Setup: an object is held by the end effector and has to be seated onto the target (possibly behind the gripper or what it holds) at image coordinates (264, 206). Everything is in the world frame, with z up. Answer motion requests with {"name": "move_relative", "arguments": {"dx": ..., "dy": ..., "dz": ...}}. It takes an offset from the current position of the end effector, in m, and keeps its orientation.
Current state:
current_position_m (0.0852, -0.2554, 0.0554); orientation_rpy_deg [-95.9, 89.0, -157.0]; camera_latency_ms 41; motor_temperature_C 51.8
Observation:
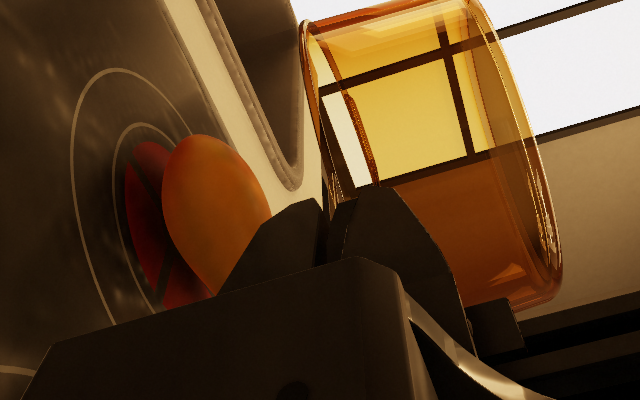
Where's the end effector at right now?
(0.0852, -0.2554, 0.0554)

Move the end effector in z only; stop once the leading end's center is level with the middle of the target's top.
{"name": "move_relative", "arguments": {"dx": 0.0000, "dy": 0.0000, "dz": -0.0249}}

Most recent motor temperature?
51.8 C

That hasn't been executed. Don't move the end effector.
{"name": "move_relative", "arguments": {"dx": 0.0000, "dy": 0.0000, "dz": 0.0000}}
